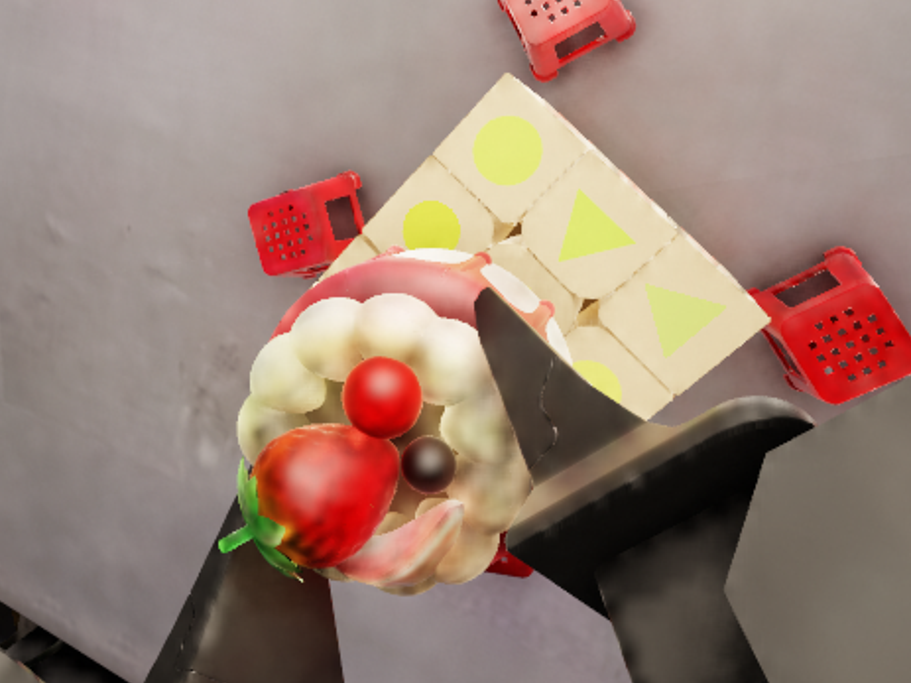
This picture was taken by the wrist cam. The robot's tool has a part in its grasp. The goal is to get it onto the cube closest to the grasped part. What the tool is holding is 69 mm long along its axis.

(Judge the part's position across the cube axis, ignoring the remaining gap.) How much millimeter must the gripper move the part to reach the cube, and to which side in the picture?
11.6 mm to the right
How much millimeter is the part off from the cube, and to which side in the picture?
11.6 mm to the left
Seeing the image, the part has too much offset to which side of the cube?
The left
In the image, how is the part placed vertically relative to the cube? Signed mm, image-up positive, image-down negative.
-15.5 mm
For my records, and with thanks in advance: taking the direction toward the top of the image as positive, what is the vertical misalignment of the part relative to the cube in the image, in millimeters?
-15.5 mm
